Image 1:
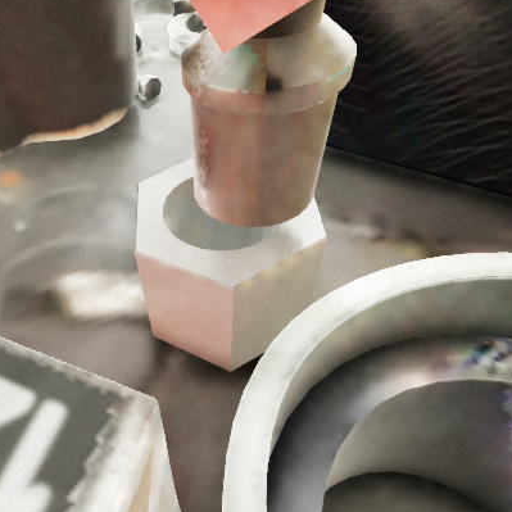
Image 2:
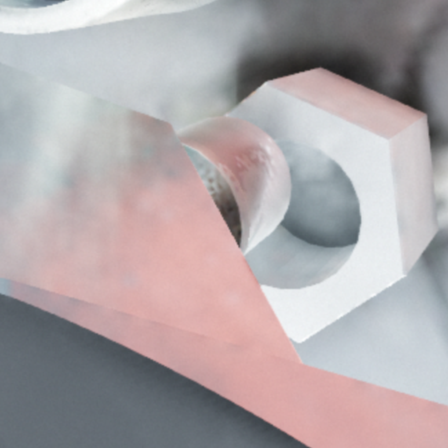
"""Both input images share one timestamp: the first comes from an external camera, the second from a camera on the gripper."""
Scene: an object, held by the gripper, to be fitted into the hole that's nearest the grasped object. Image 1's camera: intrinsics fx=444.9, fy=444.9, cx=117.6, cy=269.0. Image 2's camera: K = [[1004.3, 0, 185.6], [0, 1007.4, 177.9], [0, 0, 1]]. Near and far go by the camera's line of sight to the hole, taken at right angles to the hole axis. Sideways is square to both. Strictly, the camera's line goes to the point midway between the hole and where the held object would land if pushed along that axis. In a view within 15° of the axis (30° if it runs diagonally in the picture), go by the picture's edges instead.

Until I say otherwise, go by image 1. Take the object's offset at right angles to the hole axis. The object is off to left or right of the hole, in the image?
Right
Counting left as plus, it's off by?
-5 mm
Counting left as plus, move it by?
5 mm
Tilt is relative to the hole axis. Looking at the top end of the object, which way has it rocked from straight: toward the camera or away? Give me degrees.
Away from the camera, 2°
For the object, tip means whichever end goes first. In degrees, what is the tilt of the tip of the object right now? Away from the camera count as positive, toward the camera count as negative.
-2°
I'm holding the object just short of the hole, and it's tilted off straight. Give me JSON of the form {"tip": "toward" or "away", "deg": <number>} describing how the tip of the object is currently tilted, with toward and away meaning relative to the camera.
{"tip": "toward", "deg": 2}
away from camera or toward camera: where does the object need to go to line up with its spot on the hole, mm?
away from camera, 7 mm
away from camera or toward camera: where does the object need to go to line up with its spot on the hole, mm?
away from camera, 7 mm
